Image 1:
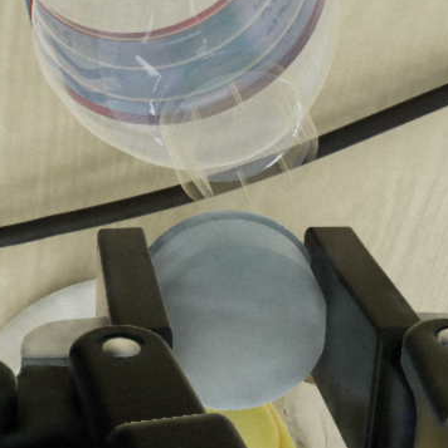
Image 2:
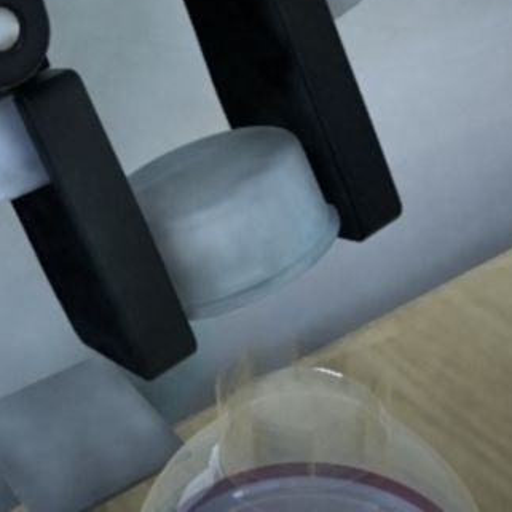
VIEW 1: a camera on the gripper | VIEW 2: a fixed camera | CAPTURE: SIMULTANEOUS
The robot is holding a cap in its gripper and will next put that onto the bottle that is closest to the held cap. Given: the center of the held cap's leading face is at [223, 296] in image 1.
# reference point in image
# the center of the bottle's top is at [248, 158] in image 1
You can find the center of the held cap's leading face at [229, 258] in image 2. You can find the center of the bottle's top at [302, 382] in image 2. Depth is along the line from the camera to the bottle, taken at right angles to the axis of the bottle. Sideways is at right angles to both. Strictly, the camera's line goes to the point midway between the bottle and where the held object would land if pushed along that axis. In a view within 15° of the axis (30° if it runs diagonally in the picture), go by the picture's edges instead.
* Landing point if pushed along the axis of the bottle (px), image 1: [178, 172]
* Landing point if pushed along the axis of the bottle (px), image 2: [243, 428]
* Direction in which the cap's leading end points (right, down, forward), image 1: [-0.02, -0.37, 0.93]
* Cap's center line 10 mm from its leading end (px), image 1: [234, 326]
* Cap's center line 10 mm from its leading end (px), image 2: [200, 189]
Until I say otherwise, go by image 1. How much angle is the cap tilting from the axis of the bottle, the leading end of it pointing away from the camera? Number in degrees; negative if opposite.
21
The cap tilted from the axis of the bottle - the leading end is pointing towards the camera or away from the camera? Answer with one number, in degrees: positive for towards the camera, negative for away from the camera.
-21
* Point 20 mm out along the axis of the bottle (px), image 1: [282, 236]
